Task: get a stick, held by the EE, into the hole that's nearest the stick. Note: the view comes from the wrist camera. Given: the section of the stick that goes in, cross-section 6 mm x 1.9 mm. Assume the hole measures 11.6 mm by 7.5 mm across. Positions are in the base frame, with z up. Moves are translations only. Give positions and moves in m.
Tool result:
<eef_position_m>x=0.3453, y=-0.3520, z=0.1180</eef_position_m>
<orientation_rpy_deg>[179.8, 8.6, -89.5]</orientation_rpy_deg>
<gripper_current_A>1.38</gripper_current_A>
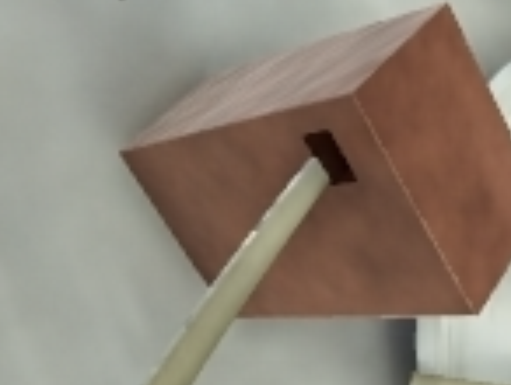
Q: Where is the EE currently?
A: x=0.3453, y=-0.3520, z=0.1180
